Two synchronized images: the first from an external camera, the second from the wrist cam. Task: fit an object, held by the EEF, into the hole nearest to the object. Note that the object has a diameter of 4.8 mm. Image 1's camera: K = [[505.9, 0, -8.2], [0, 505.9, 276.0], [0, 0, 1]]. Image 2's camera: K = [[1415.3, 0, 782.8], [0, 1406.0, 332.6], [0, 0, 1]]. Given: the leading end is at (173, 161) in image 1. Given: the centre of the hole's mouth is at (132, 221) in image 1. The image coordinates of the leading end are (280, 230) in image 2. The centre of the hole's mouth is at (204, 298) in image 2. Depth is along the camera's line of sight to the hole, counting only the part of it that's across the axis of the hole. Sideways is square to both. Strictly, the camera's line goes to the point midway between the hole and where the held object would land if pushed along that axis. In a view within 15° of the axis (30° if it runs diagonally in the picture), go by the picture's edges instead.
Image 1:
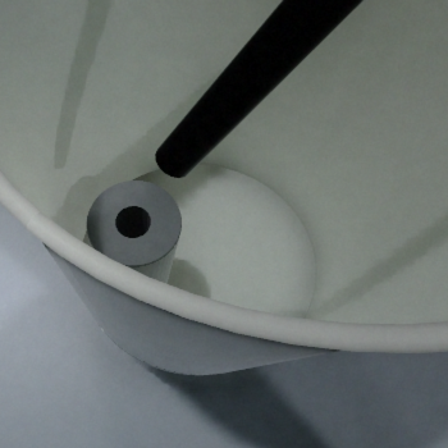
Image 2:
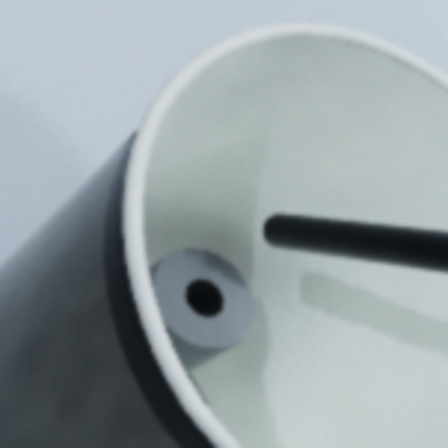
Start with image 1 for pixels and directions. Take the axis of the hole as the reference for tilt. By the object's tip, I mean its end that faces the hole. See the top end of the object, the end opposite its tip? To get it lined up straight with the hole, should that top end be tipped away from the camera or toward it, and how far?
Toward the camera, 11.5 degrees.
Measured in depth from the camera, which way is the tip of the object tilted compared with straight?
Toward the camera
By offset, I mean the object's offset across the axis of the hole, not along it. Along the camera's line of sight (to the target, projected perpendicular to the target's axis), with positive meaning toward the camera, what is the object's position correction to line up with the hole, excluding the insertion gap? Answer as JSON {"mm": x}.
{"mm": -3.3}
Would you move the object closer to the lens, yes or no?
No
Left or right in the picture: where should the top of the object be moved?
Left
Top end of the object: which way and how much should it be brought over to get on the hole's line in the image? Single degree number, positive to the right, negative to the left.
-25.3°
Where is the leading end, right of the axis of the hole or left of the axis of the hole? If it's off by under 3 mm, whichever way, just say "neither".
Right
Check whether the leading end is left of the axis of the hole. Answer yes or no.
No
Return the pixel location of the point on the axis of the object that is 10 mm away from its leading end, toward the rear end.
(225, 104)
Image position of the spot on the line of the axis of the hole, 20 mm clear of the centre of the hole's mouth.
(133, 169)
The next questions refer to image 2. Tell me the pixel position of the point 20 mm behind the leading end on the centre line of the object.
(349, 239)
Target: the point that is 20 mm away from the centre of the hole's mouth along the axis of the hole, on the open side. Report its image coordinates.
(278, 249)
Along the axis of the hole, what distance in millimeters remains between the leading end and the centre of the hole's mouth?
28.9 mm
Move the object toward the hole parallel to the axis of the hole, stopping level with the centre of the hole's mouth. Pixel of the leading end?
(170, 305)
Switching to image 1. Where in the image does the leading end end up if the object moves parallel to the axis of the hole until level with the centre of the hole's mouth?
(159, 241)
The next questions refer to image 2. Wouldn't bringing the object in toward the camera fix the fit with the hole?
No
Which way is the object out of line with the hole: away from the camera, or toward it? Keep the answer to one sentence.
It is out of line toward the camera.
